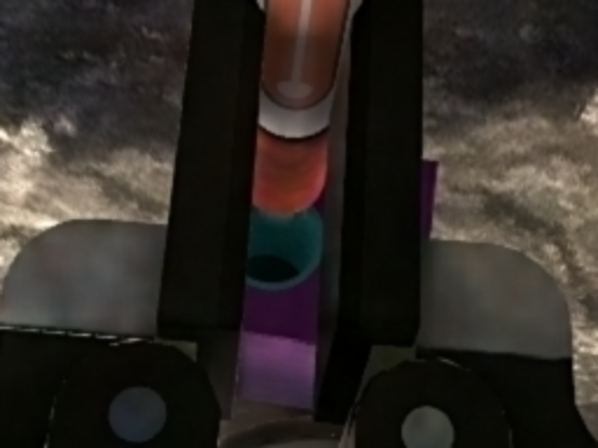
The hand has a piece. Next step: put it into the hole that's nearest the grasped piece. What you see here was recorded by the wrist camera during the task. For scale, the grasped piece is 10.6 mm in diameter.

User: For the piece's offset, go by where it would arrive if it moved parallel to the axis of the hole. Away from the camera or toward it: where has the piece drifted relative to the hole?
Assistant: Away from it
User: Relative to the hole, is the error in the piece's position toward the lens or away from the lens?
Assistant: Away from the lens
